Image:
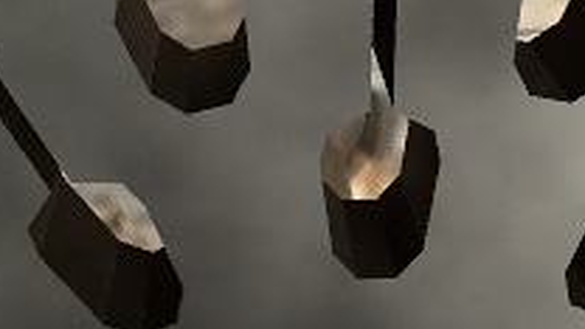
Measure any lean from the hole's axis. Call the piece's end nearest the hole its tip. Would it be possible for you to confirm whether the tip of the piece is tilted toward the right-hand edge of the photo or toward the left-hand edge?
It is tilted toward the right-hand edge.
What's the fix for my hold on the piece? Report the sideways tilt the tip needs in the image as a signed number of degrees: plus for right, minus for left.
-4.4°
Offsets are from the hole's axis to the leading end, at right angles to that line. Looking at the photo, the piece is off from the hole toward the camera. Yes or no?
No
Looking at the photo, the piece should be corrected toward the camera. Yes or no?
Yes
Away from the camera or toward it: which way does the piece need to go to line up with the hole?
toward
